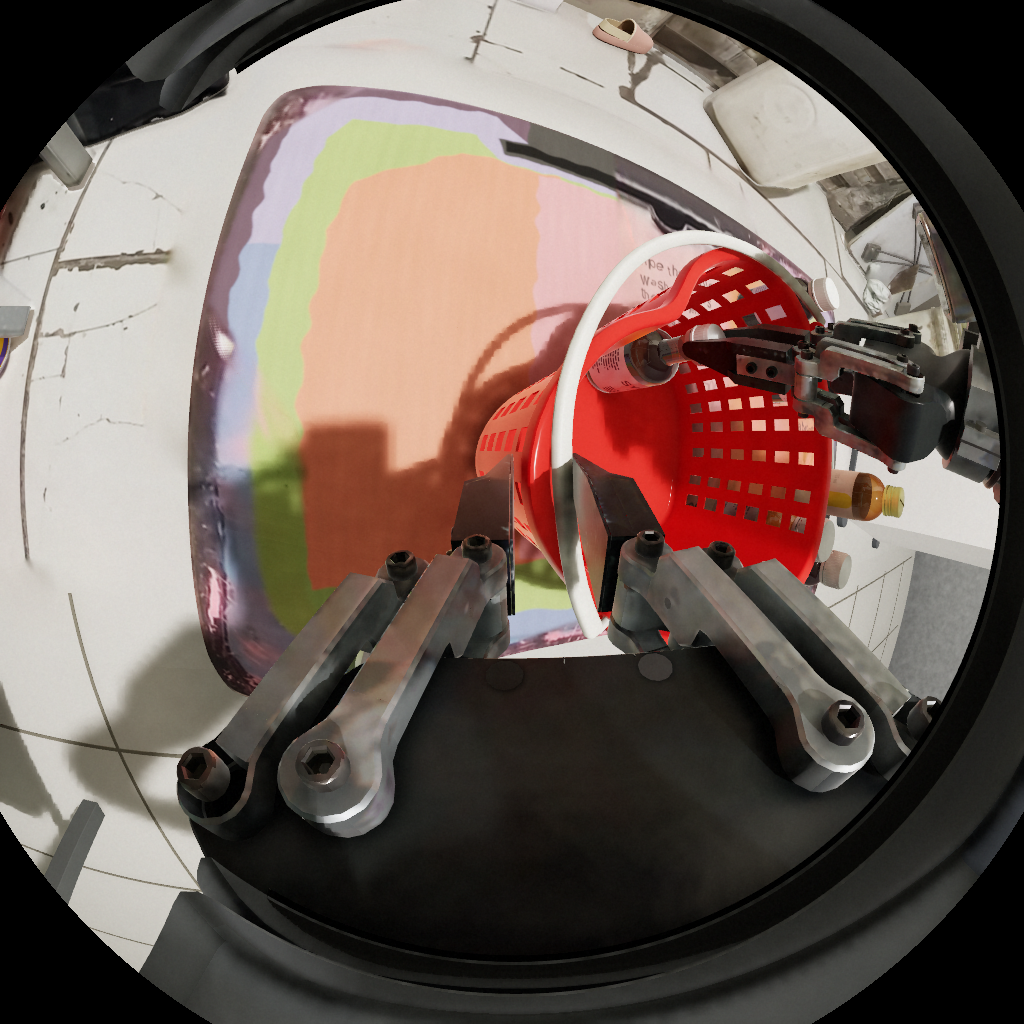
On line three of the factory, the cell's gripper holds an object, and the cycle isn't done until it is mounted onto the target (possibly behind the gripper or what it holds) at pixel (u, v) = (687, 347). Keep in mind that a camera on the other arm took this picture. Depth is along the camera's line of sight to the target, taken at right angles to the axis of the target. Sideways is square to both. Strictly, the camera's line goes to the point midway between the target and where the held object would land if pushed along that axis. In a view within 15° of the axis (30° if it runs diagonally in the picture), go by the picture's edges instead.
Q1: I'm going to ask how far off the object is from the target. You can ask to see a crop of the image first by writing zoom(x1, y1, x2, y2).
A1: zoom(650, 310, 750, 410)
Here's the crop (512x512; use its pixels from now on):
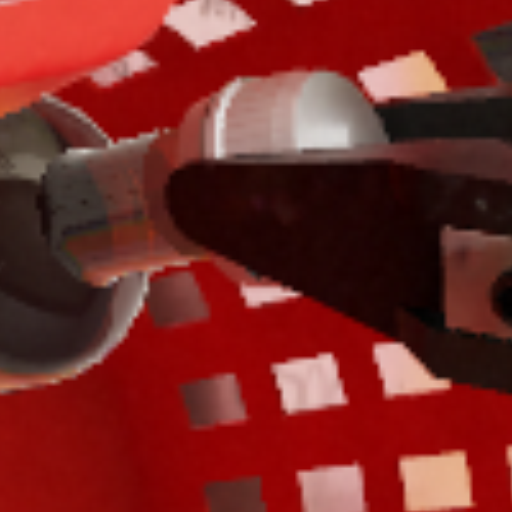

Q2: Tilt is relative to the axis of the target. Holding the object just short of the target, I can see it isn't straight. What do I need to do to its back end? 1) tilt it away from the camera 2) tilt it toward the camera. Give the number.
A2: 2

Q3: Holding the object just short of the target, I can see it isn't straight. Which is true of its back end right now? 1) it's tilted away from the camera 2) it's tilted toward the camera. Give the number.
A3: 1

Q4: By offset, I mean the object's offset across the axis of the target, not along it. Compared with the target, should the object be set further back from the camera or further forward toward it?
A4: Further forward

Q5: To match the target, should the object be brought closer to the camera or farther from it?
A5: Closer
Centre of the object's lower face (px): (234, 192)
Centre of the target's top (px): (189, 193)
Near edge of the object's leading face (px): (180, 204)
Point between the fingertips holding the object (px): (220, 168)
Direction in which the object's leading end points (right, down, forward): [-0.48, -0.07, 0.87]
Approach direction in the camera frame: [-0.37, -0.15, 0.92]
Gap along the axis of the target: 2.4 mm
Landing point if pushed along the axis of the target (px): (218, 196)
